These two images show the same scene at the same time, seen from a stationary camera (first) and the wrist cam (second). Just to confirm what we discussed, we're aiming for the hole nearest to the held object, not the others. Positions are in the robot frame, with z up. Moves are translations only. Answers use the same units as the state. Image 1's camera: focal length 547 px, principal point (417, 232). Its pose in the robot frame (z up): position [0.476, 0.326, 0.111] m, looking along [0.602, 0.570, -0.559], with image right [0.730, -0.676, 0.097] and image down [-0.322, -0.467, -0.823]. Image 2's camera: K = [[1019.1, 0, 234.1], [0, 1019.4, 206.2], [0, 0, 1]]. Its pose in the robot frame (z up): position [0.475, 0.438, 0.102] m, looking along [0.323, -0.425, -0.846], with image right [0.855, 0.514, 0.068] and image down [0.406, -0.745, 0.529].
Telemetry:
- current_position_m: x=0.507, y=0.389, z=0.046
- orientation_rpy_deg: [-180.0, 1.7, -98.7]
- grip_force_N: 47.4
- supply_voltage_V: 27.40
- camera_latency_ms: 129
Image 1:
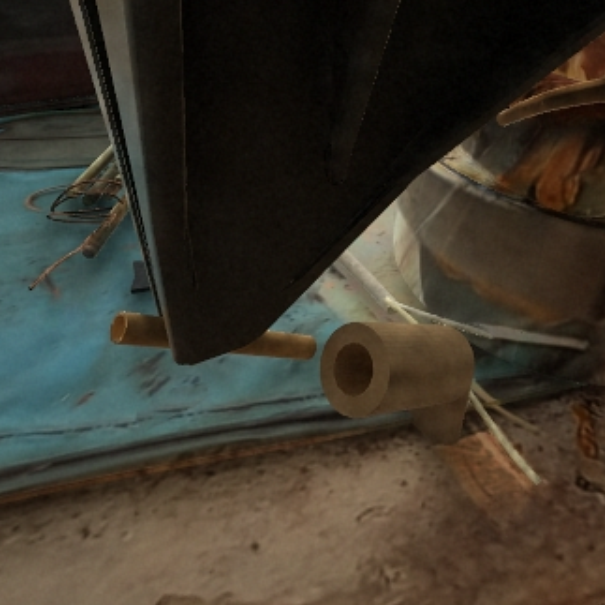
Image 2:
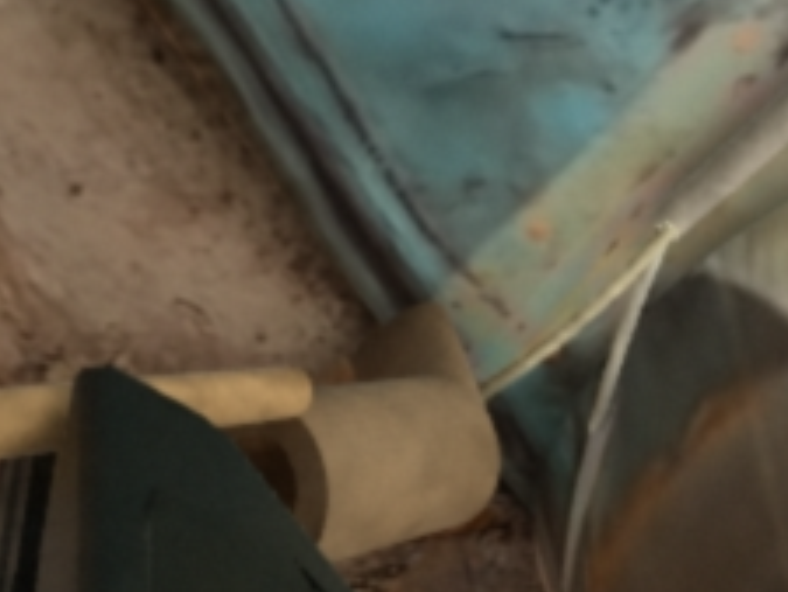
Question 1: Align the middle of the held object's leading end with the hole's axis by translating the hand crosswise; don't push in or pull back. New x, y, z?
x=0.508, y=0.379, z=0.048
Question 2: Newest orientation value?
[-180.0, 1.7, -98.7]
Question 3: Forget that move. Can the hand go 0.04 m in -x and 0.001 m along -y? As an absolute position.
x=0.467, y=0.388, z=0.046
